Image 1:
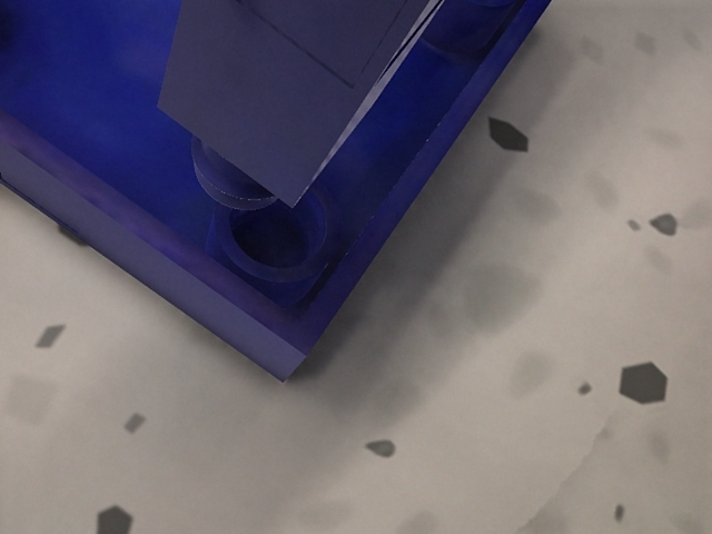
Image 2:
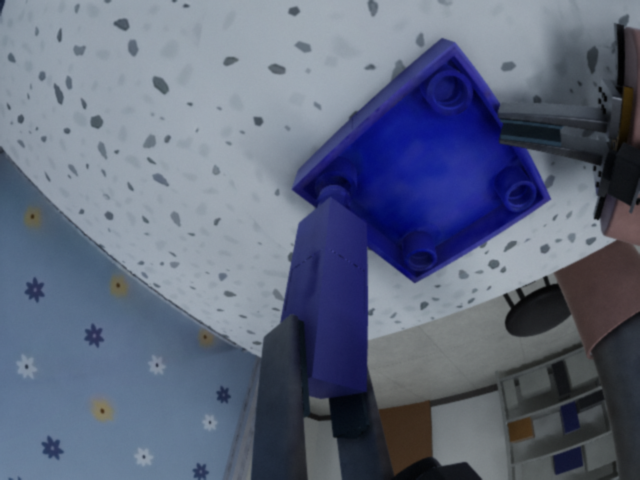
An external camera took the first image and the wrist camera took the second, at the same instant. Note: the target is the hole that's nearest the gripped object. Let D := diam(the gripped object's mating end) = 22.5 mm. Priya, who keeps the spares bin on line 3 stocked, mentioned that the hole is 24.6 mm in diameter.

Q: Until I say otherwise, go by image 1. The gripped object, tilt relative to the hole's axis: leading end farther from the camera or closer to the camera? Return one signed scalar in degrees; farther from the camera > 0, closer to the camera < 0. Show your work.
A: Leading end at (241, 168)
50 mm back along its center line: (309, 25)
If it were straight, that would be at (284, 26)
The difference has a component of 11.7 px farther from the camera
At about 5.09 px/mm, that's 11.7 / 5.09 = 2.3 mm
Its rear end leans asin(2.3 / 50) = 3° that way, so its leading end points closer to the camera
So: -3
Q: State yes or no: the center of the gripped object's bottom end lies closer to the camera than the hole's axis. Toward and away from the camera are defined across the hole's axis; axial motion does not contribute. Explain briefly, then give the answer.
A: Image 1: leading end at (241, 168), hole at (279, 221)
Image 2: leading end at (334, 196), hole at (335, 189)
Let g be the gap along the axis, d the offset away from image 1's camera, and s the offset to the right in image 1
s ≈ -12.4 mm
In image 1 it looks 7.0 mm out along the axis: 0.43 g + 0.9 d + 0.07 s = 7.0
In image 2 it looks -0.2 mm across the axis (right is positive): 0.93 d - 0.37 s = -0.2
Solving: g = 29.1 mm, d = -5.1 mm
So: yes
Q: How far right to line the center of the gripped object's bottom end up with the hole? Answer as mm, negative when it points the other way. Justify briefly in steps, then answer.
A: Leading end at (241, 168), hole at (279, 221)
Gap along the axis ≈ 29.3 mm
Pushed straight in, it lands at (225, 221)
Its miss has a component of 50.1 px left
Scale that way ≈ 4.03 px/mm
Offset = 50.1 / 4.03 = 12.4 mm
So: +12.4
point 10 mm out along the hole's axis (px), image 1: (286, 205)
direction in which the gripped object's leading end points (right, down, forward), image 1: [-0.34, 0.35, 0.87]
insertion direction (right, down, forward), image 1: [-0.27, 0.33, 0.90]
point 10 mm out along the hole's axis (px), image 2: (334, 196)
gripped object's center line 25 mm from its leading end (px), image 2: (332, 222)
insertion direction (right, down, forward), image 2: [0.10, -0.69, 0.72]
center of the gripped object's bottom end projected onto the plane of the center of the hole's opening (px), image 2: (336, 174)
